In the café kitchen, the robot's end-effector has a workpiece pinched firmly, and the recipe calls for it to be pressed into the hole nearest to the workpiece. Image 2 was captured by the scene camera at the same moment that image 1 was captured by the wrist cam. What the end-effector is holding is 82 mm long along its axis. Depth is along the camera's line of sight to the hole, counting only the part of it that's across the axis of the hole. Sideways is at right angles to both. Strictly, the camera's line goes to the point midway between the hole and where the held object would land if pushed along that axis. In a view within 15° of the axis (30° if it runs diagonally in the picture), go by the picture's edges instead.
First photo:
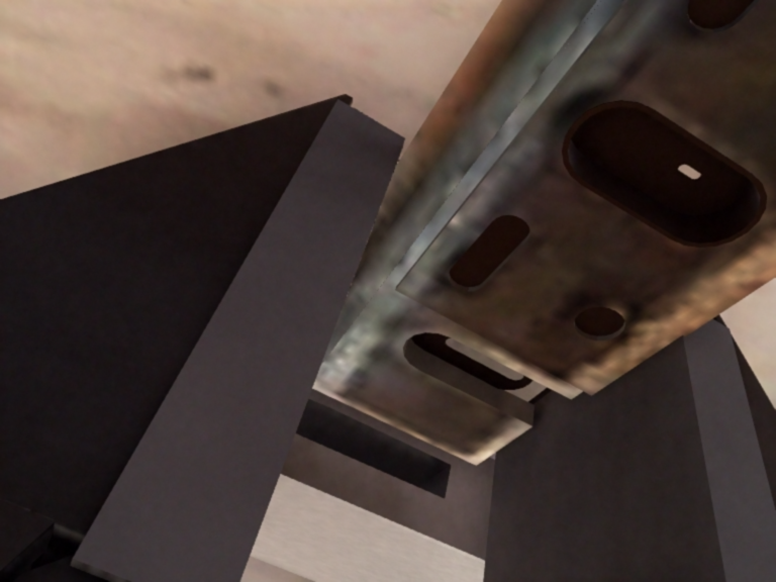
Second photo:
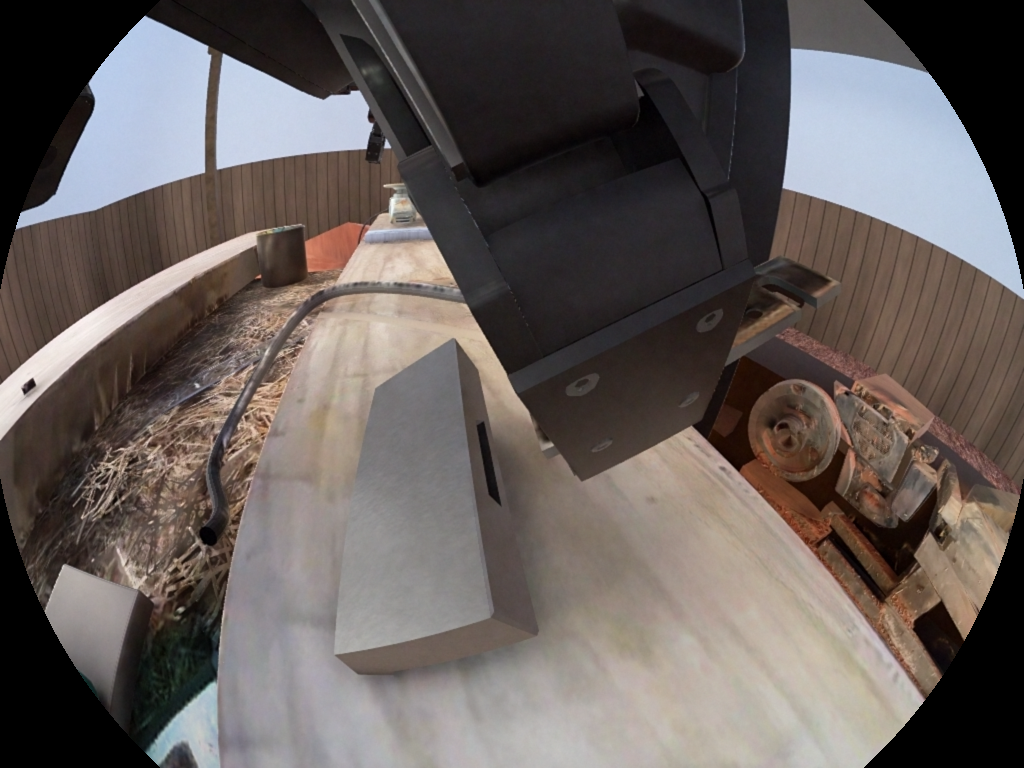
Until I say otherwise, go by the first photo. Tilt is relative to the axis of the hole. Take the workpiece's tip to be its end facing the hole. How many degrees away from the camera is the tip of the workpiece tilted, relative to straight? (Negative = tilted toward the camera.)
-3°
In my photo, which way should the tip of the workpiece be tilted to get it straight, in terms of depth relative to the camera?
Away from the camera
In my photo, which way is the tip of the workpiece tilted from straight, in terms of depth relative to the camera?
Toward the camera
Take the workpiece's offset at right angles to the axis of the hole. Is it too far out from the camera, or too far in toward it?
Too far in toward the camera, 2.8 mm.
